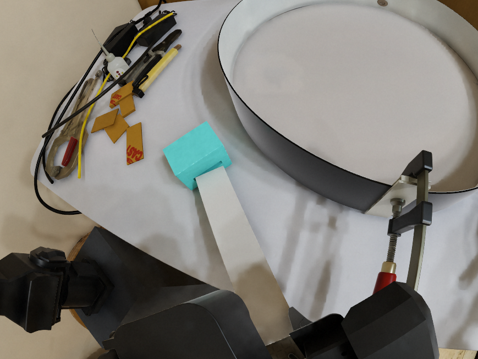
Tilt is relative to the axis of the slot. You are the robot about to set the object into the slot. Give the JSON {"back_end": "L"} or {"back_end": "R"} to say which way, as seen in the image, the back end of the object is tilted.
{"back_end": "L"}
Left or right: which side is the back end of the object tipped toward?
Left
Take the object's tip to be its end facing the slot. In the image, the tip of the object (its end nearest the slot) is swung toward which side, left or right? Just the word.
right
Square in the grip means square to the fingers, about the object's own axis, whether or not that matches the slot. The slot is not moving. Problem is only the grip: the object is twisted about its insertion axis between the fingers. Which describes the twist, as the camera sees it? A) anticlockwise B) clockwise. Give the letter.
B
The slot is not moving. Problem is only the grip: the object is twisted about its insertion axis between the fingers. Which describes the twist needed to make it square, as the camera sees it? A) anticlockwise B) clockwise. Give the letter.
A
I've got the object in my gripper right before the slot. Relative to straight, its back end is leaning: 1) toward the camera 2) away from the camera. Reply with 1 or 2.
1
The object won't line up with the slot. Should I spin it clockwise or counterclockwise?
Spin it 7° counterclockwise.
